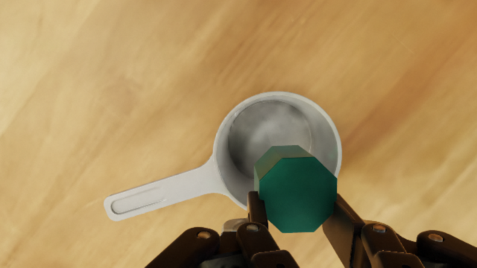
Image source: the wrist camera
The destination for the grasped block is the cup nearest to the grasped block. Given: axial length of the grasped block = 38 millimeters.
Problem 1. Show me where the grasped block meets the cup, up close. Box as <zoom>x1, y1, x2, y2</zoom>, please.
<zoom>150, 38, 380, 268</zoom>
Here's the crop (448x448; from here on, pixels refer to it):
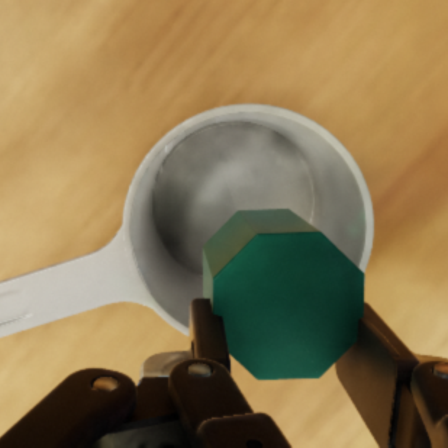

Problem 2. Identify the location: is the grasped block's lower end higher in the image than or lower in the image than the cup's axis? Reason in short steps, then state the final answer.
Leading end at [263, 268], cup at [247, 230]
Gap along the axis ≈ 22.2 mm
Pushed straight in, it lands at [255, 251]
Its miss has a component of 21.2 px toward the bottom of the picture
Scale that way ≈ 2.84 px/mm
Offset = 21.2 / 2.84 = 7.5 mm
So: lower

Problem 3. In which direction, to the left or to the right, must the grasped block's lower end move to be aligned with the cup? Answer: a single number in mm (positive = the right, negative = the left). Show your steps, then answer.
Leading end at [263, 268], cup at [247, 230]
Gap along the axis ≈ 22.2 mm
Pushed straight in, it lands at [255, 251]
Its miss has a component of 8.0 px to the right
Scale that way ≈ 2.91 px/mm
Offset = 8.0 / 2.91 = 2.7 mm
So: -2.7

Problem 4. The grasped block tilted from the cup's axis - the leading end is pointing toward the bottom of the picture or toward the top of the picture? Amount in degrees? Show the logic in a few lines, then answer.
Leading end at [263, 268]
30 mm back along its center line: [282, 297]
If it were straight, that would be at [278, 299]
The difference has a component of 2.1 px toward the top of the picture
At about 3.73 px/mm, that's 2.1 / 3.73 = 0.6 mm
Its rear end leans asin(0.6 / 30) = 1° that way, so its leading end points toward the bottom of the picture
So: 1° down
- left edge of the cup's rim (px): [129, 230]
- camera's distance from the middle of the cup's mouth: 20.9 cm
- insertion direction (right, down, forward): [0.02, -0.13, 0.99]
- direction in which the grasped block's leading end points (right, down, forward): [-0.02, -0.11, 0.99]
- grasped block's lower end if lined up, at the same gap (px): [254, 245]
